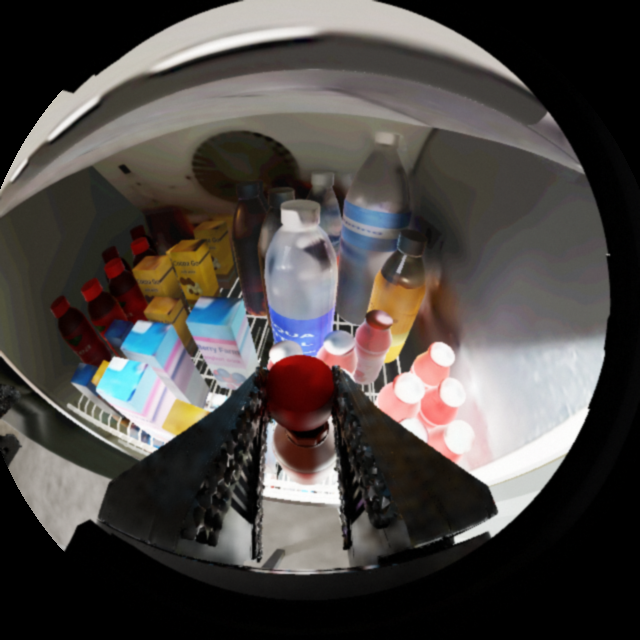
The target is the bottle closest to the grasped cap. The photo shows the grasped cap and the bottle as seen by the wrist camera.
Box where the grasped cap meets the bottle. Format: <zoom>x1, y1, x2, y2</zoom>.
<zoom>250, 360, 360, 470</zoom>
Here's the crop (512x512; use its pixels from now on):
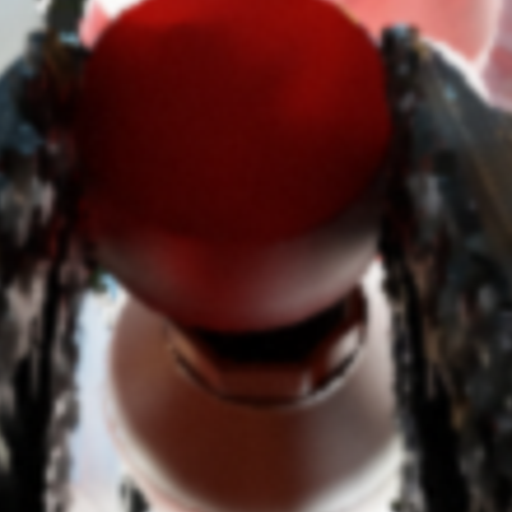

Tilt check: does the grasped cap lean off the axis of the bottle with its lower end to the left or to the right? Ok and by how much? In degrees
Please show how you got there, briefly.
Lower end at [237, 186]
10 mm back along its center line: [234, 132]
If it were straight, that would be at [233, 138]
The difference has a component of 1.1 px to the right
At about 11.14 px/mm, that's 1.1 / 11.14 = 0.1 mm
Its back end leans asin(0.1 / 10) = 1° that way, so its lower end points to the left
So: 1° left

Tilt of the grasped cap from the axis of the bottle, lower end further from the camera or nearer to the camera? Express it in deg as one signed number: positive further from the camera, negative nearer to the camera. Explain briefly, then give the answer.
If it were straight, the grasped cap would be seen about 26° from end-on
It's seen about 30° from end-on
Its back end leans 30 - 26 = 4° further from the camera, so its lower end points nearer to the camera
So: -4

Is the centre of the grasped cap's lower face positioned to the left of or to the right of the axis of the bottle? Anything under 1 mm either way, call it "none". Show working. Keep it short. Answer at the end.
Lower end at [237, 186], bottle at [262, 278]
Gap along the axis ≈ 26.1 mm
Pushed straight on, it lands at [243, 280]
Its miss has a component of 19.0 px to the left
Scale that way ≈ 8.54 px/mm
Offset = 19.0 / 8.54 = 2.2 mm
So: left
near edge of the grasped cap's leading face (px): [243, 332]
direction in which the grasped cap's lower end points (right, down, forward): [-0.04, 0.75, 0.66]
